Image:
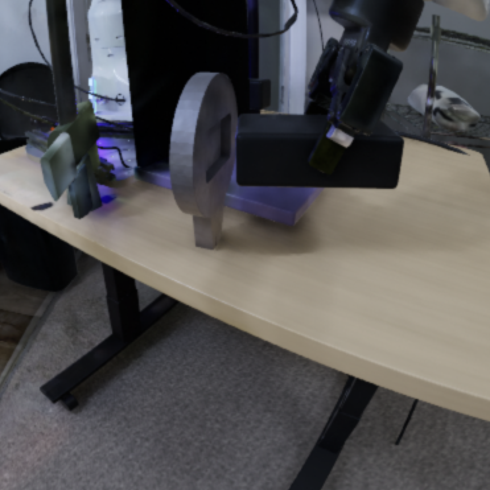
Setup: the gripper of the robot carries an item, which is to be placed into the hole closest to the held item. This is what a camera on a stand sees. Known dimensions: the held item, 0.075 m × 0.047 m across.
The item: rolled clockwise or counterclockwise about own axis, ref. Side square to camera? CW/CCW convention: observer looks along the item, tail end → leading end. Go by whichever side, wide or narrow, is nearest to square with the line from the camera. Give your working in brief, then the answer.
Across its leading end, its midline runs from (236, 124) to (237, 169)
Square to the camera, that would run from (237, 123) to (237, 171)
So it's rolled about 19° counterclockwise
Final answer: Counterclockwise
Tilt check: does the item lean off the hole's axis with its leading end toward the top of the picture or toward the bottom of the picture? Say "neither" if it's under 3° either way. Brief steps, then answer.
Leading end at (237, 147)
50 mm back along its center line: (291, 147)
If it were straight, that would be at (291, 154)
The difference has a component of 6.2 px toward the top of the picture
At about 1.12 px/mm, that's 6.2 / 1.12 = 5.5 mm
Its tail end leans asin(5.5 / 50) = 6° that way, so its leading end points toward the bottom of the picture
Final answer: Down
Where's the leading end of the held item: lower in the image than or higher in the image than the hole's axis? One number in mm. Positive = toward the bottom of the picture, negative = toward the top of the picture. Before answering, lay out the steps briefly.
Leading end at (237, 147), hole at (219, 145)
Gap along the axis ≈ 18.8 mm
Pushed straight in, it lands at (217, 145)
Its miss has a component of 0.5 px toward the top of the picture
Scale that way ≈ 1.07 px/mm
Offset = 0.5 / 1.07 = 0.5 mm
Final answer: -0.5
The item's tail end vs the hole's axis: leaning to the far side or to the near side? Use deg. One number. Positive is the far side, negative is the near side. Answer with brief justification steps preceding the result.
If it were straight, the item would be seen about 76° from end-on
It's seen about 88° from end-on
Its tail end leans 88 - 76 = 12° to the far side, so its leading end points to the near side
Final answer: 12
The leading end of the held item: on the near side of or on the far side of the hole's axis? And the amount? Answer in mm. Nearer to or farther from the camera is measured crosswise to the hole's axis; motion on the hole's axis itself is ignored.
Can't tell exactly from this view: somewhere between 9.0 mm to the near side and 10.0 mm to the far side. I'd look again from closer, or from another side.
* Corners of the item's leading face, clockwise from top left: (238, 114), (238, 156), (235, 185), (235, 135)
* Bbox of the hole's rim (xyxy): [205, 111, 231, 185]
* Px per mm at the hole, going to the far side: 0.3
